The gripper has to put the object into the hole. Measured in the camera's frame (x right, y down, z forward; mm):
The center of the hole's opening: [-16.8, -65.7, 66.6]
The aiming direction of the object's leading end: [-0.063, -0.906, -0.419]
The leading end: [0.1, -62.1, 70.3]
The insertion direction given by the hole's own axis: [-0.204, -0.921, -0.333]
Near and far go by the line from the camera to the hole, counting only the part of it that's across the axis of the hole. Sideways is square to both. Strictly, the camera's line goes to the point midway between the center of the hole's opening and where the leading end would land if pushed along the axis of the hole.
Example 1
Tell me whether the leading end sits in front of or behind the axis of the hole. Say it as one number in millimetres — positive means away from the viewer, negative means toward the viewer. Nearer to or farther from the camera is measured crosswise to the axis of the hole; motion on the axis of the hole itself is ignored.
2.2

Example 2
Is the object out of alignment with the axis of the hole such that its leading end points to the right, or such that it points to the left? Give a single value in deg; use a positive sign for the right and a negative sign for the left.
8.1

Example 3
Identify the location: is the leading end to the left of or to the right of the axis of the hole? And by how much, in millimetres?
15.6 mm right

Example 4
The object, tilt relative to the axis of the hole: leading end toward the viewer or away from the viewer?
toward
